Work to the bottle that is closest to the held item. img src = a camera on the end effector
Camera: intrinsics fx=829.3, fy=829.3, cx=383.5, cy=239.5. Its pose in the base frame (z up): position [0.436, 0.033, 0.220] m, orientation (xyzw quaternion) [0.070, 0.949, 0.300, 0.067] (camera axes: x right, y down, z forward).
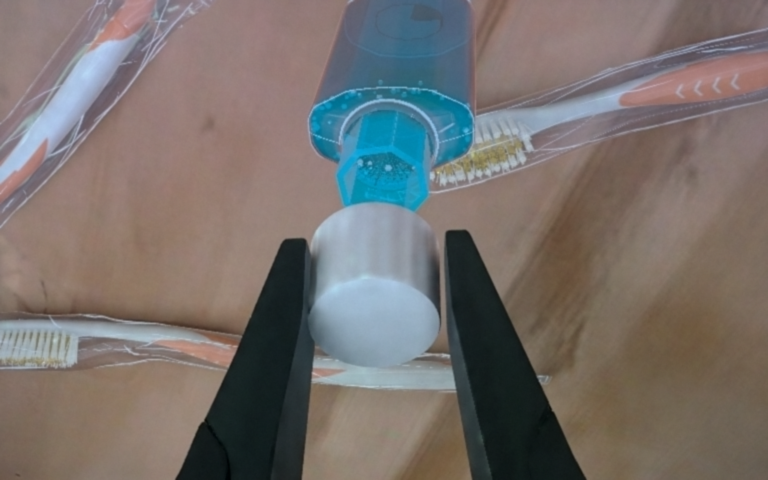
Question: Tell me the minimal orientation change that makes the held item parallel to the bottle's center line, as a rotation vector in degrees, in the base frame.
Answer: [7, 3, 0]
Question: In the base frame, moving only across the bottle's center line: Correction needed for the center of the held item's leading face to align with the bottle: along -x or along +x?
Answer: -x
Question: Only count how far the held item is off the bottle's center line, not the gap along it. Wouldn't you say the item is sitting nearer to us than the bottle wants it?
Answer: No
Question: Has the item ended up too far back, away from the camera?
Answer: Yes
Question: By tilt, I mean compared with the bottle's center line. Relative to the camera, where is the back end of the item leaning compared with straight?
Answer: Away from the camera
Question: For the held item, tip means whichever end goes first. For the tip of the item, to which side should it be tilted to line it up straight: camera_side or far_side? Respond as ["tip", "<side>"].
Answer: ["tip", "far_side"]
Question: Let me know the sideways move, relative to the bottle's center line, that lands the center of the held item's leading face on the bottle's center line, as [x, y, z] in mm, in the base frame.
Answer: [-0.9, -4.6, 0.0]
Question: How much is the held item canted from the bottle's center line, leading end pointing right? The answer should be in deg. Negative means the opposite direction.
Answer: -5
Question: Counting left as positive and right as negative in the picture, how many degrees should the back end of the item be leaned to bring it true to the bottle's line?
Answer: 5°
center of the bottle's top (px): [382, 185]
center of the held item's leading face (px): [375, 250]
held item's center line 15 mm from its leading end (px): [374, 312]
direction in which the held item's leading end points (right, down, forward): [0.00, -0.67, 0.74]
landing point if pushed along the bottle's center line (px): [382, 205]
